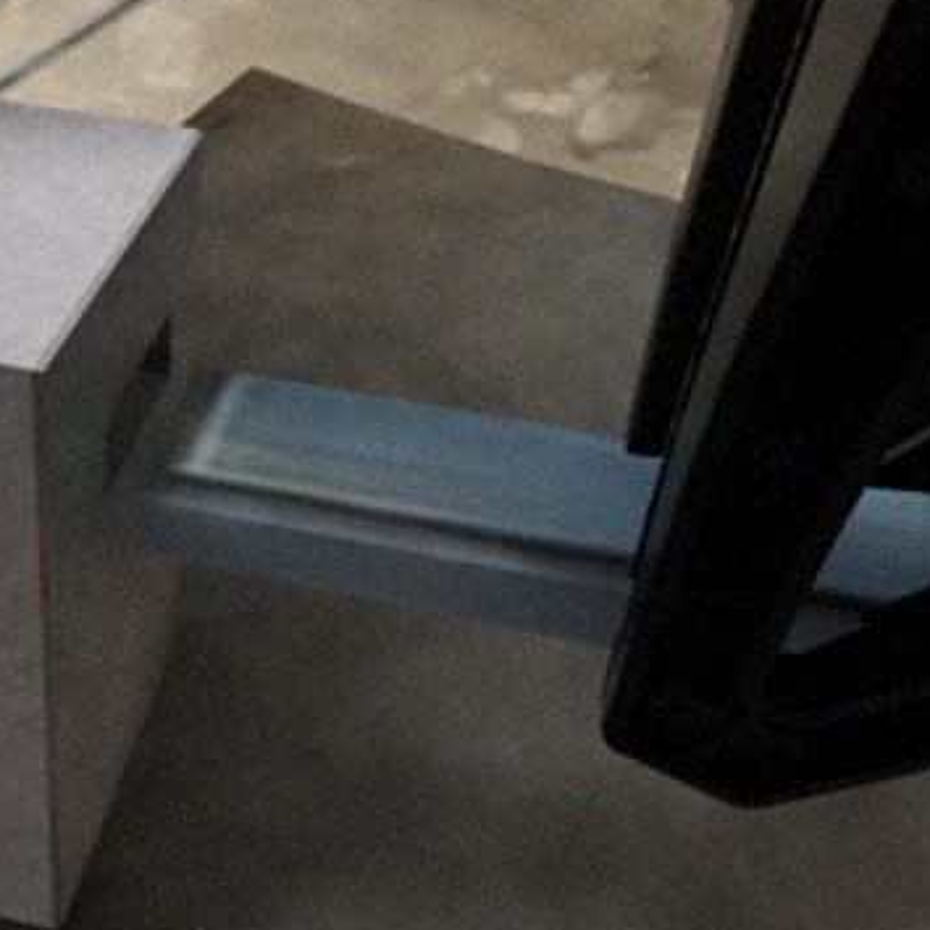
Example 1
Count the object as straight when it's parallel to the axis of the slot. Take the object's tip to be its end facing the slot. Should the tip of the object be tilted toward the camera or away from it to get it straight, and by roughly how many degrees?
Toward the camera, 2°
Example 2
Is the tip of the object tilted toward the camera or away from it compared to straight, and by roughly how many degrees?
Away from the camera, 2°
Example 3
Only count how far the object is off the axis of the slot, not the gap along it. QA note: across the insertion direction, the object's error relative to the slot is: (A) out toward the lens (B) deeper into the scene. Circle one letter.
A
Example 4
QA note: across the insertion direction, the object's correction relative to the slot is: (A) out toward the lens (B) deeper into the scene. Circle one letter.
B
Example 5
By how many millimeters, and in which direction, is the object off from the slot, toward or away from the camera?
3 mm toward the camera
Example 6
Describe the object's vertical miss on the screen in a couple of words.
Too far down
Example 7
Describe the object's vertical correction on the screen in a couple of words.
Move it up
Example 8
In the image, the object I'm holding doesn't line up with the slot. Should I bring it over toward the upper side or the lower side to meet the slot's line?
upper
